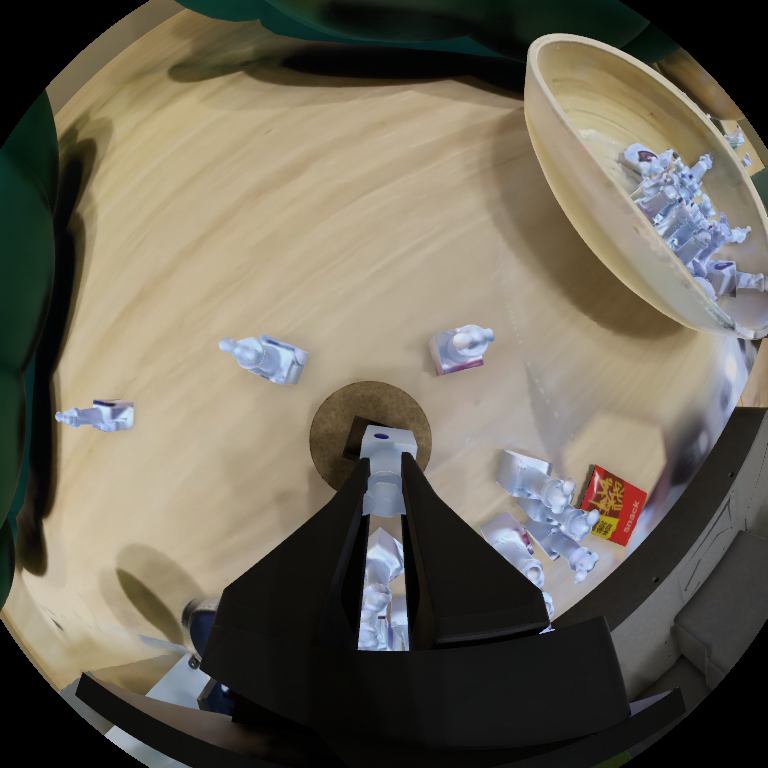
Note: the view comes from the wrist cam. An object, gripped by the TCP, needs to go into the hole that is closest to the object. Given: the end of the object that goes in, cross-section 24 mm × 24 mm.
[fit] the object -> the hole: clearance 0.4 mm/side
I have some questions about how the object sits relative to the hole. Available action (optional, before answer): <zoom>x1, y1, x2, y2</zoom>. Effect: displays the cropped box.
<zoom>300, 390, 450, 540</zoom>
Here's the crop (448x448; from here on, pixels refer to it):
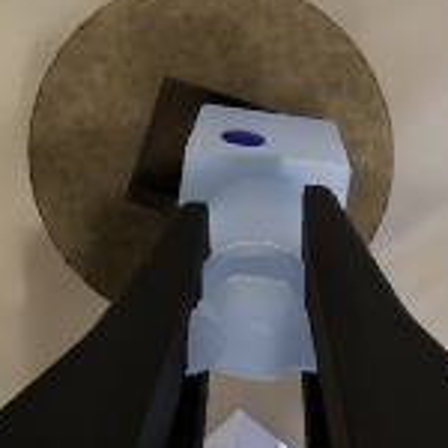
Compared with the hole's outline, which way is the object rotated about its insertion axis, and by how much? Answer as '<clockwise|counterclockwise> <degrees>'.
counterclockwise 10
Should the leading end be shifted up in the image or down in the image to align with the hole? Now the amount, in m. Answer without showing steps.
0.003 m up
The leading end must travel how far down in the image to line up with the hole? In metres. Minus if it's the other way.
-0.003
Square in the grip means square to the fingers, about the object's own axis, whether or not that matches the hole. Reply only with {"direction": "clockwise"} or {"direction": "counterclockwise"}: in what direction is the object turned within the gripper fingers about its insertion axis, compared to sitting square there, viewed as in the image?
{"direction": "clockwise"}
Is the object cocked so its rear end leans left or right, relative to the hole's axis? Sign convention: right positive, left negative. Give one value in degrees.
0
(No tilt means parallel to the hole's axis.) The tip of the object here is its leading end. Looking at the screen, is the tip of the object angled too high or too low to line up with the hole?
Too high
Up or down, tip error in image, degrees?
Up 4°
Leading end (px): (259, 176)
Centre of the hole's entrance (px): (208, 159)
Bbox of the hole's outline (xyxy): [123, 74, 294, 243]
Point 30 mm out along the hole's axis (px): (193, 193)
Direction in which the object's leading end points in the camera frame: [0.02, -0.05, 1.00]
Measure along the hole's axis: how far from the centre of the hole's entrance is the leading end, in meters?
Can't tell exactly when looking along the axis: about 0.000 to 0.011 m. A look from the side would settle it.
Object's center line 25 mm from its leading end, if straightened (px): (256, 206)
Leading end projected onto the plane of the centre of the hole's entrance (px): (260, 174)
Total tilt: 4°
